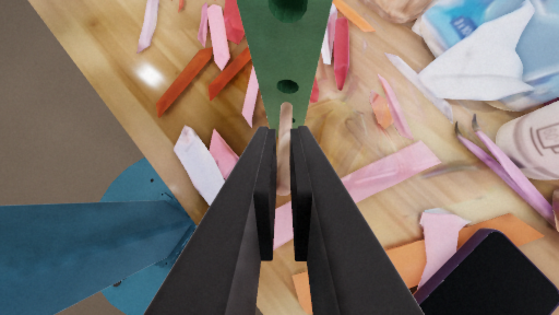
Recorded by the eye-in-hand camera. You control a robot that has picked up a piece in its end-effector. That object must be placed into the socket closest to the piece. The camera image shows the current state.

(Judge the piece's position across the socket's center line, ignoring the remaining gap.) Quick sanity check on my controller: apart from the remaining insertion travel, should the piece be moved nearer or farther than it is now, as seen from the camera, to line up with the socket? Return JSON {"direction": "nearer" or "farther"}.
{"direction": "nearer"}
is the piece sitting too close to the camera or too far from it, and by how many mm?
too far from the camera, 6.3 mm
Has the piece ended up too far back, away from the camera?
Yes
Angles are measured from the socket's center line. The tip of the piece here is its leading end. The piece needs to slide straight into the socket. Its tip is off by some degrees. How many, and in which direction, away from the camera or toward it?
23 degrees, away from the camera.
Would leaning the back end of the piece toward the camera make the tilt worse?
Yes
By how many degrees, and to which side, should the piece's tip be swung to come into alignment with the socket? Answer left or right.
3 degrees, right
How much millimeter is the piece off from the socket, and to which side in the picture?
1.0 mm to the right
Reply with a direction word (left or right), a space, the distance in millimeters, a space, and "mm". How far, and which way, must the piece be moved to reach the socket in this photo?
left 1.0 mm
